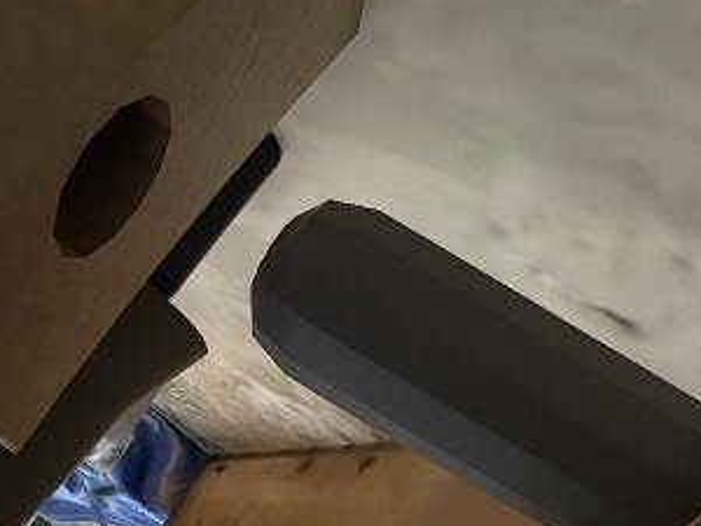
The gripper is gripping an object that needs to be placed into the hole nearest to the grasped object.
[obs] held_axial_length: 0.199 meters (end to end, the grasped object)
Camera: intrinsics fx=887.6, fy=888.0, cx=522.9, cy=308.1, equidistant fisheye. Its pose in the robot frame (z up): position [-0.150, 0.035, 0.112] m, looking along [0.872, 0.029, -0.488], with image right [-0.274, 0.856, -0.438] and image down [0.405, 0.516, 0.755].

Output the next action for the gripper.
Shift the object 3 mm down in the image and 2 mm farther from the camera. Then push it straight in.

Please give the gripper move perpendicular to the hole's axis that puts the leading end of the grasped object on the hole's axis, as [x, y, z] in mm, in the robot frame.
[3.1, 0.0, 1.5]

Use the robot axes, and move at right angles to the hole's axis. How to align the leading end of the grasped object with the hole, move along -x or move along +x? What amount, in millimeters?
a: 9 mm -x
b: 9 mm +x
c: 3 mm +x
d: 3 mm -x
c

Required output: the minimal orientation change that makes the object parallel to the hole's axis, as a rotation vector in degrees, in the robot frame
[1, 0, 0]

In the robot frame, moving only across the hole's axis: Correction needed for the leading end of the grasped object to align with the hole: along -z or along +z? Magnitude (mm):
+z, 2 mm

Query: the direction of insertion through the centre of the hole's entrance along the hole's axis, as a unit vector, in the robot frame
[0.00, -1.00, 0.00]

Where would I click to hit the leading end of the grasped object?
[274, 256]

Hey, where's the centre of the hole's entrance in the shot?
[115, 178]

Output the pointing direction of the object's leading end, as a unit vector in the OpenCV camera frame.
[-0.86, -0.50, -0.03]

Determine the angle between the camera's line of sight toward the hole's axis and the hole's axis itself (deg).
65°

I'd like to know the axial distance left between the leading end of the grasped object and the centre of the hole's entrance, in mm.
26 mm

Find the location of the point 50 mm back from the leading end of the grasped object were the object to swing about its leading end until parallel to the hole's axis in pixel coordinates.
[616, 462]

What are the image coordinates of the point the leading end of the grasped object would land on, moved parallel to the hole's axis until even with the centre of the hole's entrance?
[119, 158]
